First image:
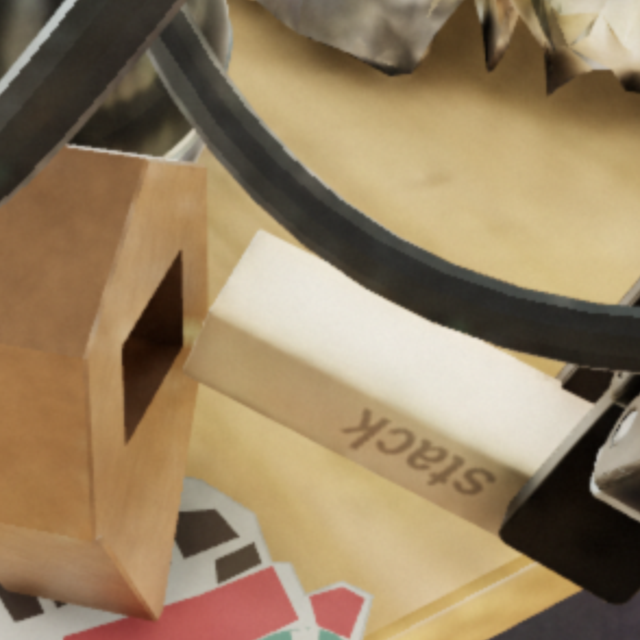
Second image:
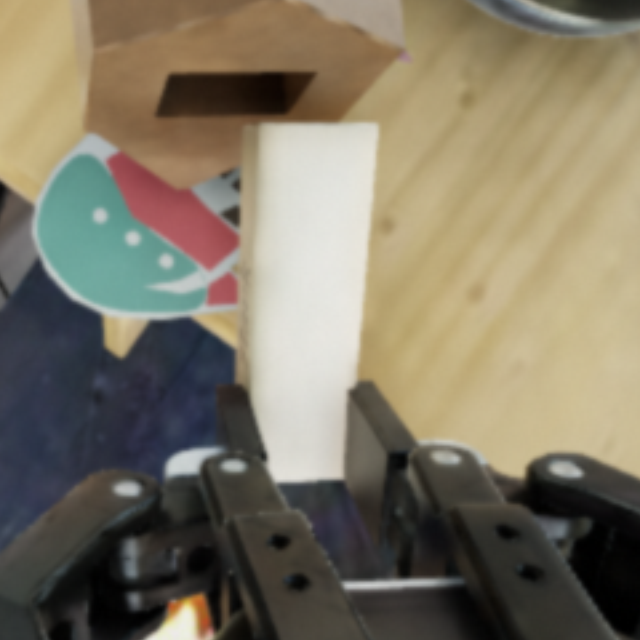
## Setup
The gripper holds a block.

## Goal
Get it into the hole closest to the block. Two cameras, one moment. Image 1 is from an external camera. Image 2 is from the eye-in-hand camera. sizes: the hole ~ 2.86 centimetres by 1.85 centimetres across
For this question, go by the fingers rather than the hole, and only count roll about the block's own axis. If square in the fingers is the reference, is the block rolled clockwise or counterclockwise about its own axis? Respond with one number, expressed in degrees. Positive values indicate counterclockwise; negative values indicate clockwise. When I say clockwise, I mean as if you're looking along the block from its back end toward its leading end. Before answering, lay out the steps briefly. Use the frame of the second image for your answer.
Across its leading end, its midline runs from (249, 124) to (366, 125)
Square in the fingers, that would run from (248, 124) to (368, 124)
So it's rolled about 6° clockwise
Final answer: -6

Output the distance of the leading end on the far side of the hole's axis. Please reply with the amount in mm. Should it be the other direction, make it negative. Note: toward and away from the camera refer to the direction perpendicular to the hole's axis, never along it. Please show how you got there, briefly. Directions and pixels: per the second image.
The second image: leading end at (308, 124), hole at (232, 95)
The first image: leading end at (220, 299), hole at (153, 346)
Let g be the gap along the axis, d the offset away from the second image's camera, and s the offset to the right in the second image
s ≈ 14.2 mm
In the second image it looks 7.2 mm out along the axis: 0.92 g + 0.4 d - 0.02 s = 7.2
In the first image it looks -8.9 mm across the axis (down is positive): 0.57 d - 0.82 s = -8.9
Solving: g = 6.0 mm, d = 4.8 mm
Final answer: 4.8

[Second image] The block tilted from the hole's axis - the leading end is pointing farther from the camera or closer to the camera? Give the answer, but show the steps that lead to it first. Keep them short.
If it were straight, the block would be seen about 69° from end-on
It's seen about 88° from end-on
Its back end leans 88 - 69 = 19° farther from the camera, so its leading end points closer to the camera
Final answer: Closer

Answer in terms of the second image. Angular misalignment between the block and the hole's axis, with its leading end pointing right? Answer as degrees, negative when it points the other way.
8
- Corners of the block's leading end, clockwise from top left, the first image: (260, 226), (231, 289), (179, 374), (208, 311)
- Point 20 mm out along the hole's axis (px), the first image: (280, 367)
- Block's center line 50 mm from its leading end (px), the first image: (507, 447)
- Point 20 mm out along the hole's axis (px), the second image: (242, 198)
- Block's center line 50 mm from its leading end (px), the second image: (294, 367)
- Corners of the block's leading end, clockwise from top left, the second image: (241, 125), (257, 122), (379, 123), (353, 126)
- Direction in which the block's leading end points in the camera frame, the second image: [0.00, -0.93, -0.37]
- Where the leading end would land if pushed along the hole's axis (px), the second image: (305, 94)
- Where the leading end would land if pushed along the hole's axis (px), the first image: (183, 293)

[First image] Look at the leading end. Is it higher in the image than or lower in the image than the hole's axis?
Higher

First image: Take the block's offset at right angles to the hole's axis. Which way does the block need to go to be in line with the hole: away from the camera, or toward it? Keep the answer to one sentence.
It needs to go toward the camera.
